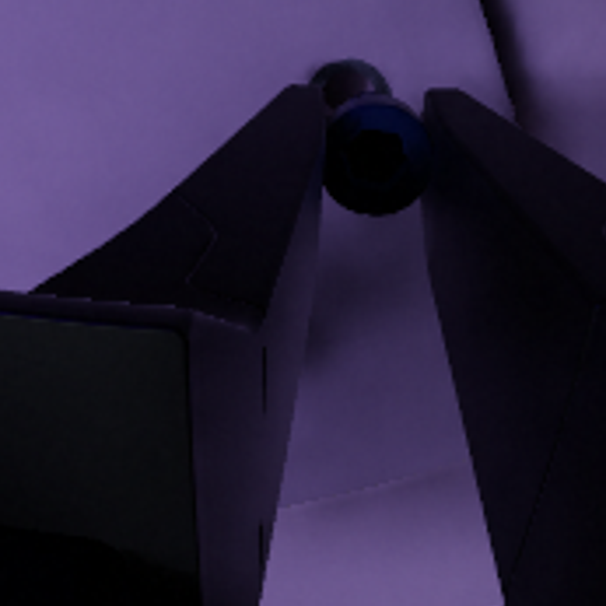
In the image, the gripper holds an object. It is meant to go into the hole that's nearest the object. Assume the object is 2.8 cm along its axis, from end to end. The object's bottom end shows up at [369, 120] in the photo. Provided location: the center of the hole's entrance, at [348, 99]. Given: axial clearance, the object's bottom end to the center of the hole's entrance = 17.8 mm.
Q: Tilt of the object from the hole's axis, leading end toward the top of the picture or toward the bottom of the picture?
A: down
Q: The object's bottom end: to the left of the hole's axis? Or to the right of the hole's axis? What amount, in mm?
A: 2 mm right
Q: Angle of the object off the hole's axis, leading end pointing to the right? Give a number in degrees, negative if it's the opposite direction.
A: 1.3
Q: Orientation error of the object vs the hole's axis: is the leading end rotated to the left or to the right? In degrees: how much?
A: 1.3 deg right
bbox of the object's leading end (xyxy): [340, 91, 398, 149]
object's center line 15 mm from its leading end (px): [372, 139]
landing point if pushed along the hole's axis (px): [364, 95]
